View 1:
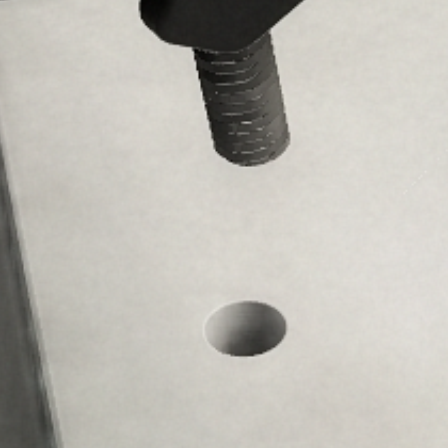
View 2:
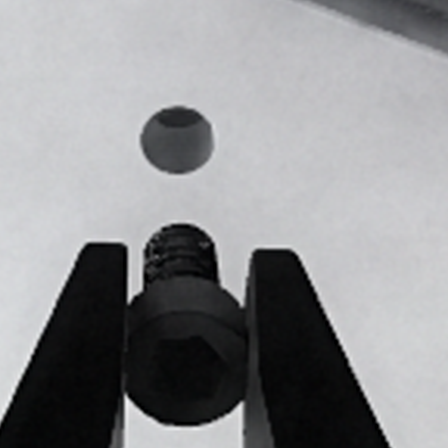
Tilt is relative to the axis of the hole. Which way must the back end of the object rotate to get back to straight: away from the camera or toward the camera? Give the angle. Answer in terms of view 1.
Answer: Away from the camera, 3°

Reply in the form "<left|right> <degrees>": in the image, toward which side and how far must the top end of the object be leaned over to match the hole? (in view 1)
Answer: right 7

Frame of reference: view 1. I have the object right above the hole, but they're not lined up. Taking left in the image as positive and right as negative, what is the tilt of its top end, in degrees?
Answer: 7°

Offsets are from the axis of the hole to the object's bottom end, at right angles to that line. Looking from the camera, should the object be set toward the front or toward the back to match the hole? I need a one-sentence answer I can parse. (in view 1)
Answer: It should be set toward the front.

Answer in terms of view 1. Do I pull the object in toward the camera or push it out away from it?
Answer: Pull it in toward the camera, 1.2 mm.

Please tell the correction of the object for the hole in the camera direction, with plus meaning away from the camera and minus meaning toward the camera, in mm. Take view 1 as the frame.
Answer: -1.2 mm

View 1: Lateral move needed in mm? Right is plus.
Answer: -2.0 mm
